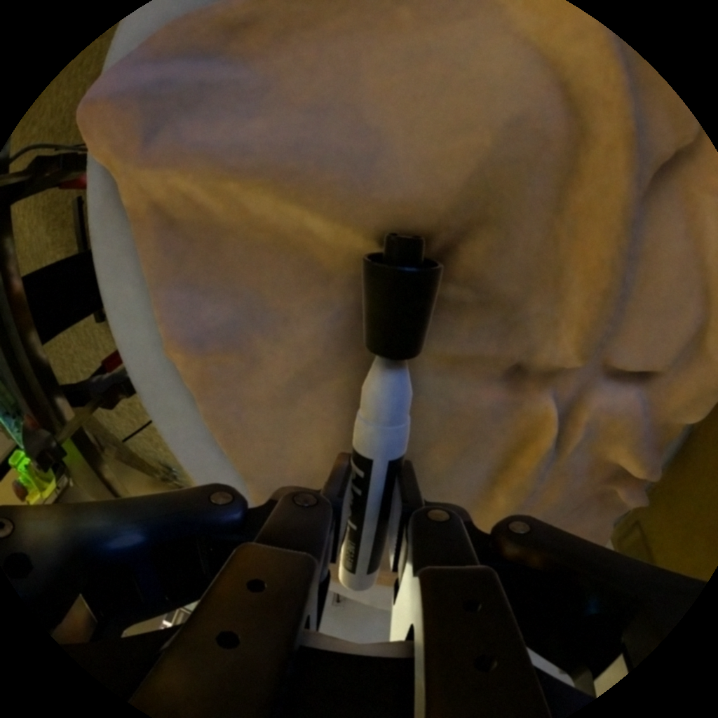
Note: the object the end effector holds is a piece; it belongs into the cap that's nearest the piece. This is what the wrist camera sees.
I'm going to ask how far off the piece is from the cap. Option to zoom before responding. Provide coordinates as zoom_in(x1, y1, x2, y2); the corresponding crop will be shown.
zoom_in(290, 250, 500, 460)
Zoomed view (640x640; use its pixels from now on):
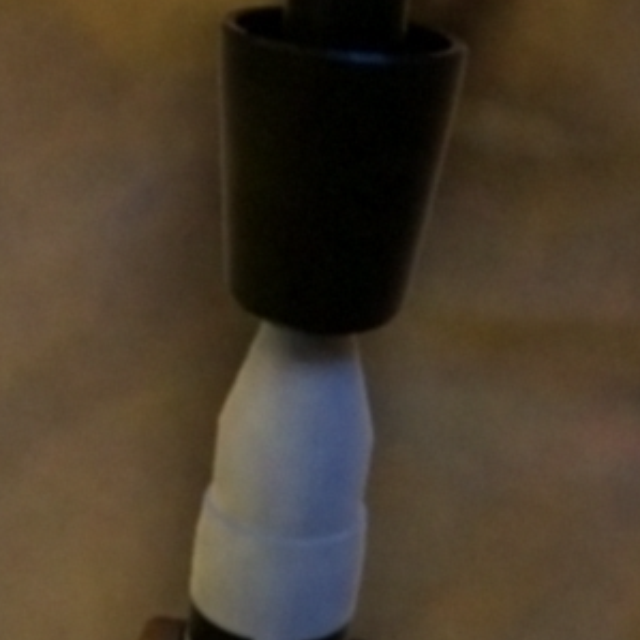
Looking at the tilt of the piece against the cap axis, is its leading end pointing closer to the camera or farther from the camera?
Farther
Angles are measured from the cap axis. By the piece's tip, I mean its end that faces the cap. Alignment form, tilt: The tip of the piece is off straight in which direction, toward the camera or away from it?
The tip is off straight by 15° away from the camera.
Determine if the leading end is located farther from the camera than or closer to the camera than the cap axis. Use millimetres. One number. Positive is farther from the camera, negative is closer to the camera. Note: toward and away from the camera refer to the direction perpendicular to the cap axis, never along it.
0.1
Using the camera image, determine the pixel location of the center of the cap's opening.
(315, 289)
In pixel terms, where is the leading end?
(309, 323)
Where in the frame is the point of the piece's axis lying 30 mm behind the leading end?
(271, 605)
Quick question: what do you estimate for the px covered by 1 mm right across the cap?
11.5
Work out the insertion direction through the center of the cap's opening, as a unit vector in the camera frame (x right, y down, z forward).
[0.05, -0.86, -0.51]
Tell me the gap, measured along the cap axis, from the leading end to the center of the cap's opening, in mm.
3.5 mm
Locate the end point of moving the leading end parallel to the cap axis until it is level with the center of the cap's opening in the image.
(313, 289)
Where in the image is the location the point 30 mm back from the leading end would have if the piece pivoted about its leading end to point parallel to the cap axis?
(277, 560)
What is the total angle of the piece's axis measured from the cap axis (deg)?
15 deg
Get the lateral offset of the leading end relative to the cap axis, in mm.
0.2 mm
